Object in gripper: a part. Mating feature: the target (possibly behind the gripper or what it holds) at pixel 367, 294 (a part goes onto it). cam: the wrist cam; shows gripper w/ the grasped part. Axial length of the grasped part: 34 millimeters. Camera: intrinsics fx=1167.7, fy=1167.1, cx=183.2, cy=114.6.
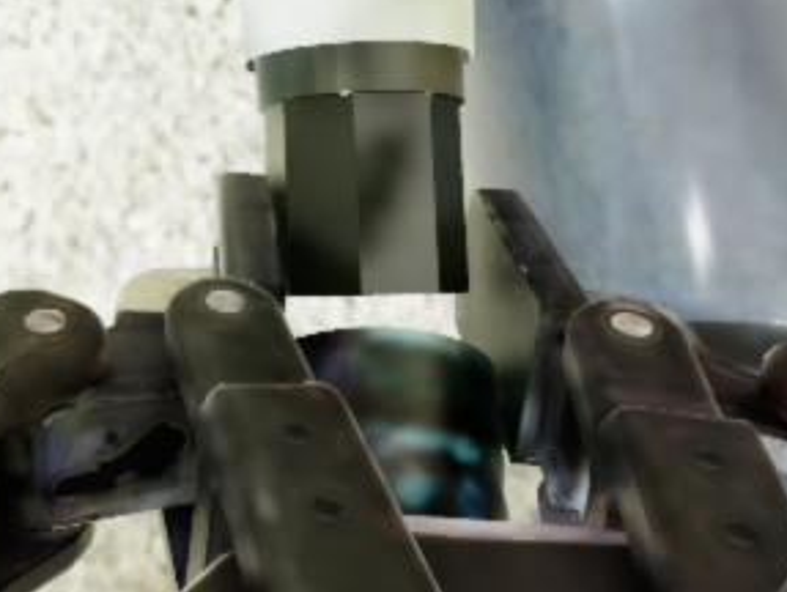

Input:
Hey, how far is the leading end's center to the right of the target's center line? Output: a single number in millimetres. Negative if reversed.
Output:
0.3
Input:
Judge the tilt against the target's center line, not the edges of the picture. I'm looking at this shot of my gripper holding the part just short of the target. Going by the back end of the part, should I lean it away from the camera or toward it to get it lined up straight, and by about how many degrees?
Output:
Away from the camera, 27°
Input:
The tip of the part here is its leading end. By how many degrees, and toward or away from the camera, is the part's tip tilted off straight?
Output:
27 degrees, away from the camera.
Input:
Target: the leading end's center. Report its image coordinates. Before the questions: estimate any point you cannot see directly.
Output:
[373, 376]
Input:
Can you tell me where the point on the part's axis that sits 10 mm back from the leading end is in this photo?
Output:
[376, 451]
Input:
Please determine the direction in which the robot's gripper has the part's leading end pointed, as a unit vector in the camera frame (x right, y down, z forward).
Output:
[0.05, -0.82, 0.57]
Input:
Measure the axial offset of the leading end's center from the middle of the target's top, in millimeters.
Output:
10.6 mm
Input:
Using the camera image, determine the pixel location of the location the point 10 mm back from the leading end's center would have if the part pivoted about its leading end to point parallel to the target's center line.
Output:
[376, 455]
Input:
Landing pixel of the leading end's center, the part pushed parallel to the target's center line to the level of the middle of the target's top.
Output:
[369, 294]
